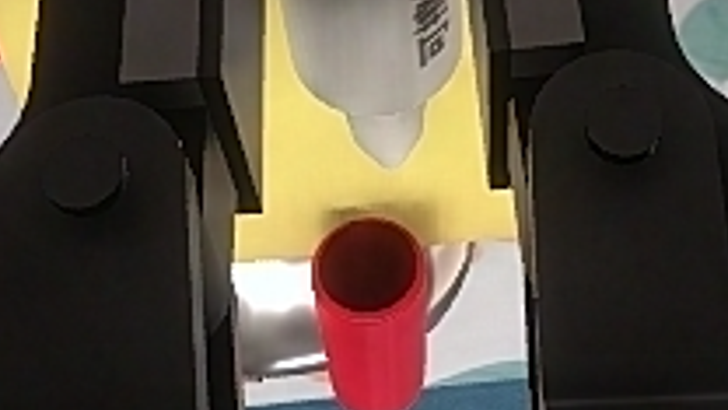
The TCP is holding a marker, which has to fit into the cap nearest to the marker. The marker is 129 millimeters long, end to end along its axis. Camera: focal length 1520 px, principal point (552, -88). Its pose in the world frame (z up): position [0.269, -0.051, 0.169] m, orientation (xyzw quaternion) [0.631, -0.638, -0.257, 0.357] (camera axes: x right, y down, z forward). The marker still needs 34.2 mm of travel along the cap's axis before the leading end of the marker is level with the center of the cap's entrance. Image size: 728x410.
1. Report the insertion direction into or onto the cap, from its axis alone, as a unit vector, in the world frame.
[-1.00, 0.00, 0.01]
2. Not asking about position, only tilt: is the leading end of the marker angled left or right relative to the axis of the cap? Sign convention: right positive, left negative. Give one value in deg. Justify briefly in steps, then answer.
Leading end at (391, 158)
30 mm back along its center line: (374, 20)
If it were straight, that would be at (382, 7)
The difference has a component of 8.7 px left
At about 10.1 px/mm, that's 8.7 / 10.1 = 0.9 mm
Its back end leans asin(0.9 / 30) = 2° that way, so its leading end points right
So: 2
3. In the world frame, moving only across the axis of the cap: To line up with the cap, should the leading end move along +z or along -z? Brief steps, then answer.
Move right ≈ -3.9 mm, along [0.00, -1.00, -0.01]
Move to the far side ≈ 3.7 mm, along [-0.01, 0.01, -1.00]
z: -3.9 × -0.01 + 3.7 × -1.0 = -3.7 mm
So: -z
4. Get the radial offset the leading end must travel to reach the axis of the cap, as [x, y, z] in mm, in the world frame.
[0.0, 4.0, -3.6]
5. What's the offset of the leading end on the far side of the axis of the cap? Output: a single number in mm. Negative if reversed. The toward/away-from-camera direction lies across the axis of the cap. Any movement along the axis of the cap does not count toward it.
-3.7
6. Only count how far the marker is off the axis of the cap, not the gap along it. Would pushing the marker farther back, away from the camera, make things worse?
No
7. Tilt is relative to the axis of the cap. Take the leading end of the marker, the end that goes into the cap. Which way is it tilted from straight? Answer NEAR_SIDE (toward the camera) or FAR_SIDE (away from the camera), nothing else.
FAR_SIDE
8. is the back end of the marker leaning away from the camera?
no
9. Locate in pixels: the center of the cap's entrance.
(368, 266)
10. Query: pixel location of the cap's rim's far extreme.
(364, 221)
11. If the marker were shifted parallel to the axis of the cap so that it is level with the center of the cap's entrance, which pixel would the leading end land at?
(399, 288)
